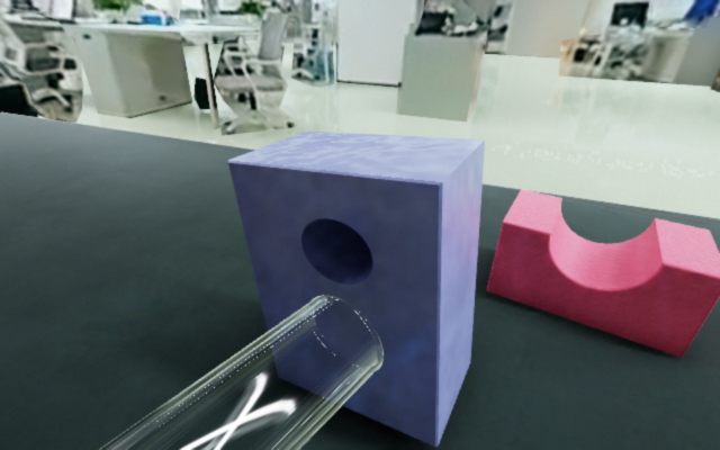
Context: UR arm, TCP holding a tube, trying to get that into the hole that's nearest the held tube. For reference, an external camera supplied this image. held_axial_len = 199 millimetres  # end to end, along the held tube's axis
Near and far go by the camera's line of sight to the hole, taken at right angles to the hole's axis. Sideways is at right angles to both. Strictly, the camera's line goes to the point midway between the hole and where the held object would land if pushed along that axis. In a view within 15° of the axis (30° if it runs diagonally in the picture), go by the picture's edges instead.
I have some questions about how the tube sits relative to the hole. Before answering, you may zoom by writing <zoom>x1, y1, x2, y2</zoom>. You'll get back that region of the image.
<zoom>170, 100, 520, 450</zoom>
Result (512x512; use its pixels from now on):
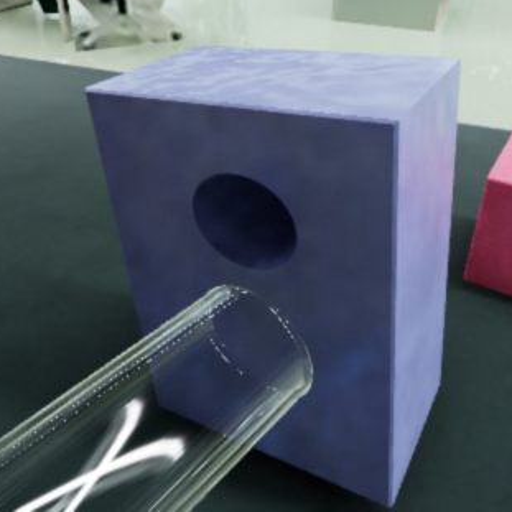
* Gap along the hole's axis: 17.0 mm
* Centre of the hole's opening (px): [242, 222]

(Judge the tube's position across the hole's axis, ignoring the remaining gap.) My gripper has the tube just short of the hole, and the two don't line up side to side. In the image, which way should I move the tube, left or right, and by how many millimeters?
Left, 14.6 mm

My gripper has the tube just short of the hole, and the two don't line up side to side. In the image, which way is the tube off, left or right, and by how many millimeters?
Right, 14.6 mm
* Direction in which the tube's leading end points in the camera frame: [0.63, -0.37, 0.68]
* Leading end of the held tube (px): [257, 338]
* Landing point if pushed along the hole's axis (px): [310, 275]
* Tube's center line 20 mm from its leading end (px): [149, 430]
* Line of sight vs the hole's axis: 45°
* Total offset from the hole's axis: 14.8 mm
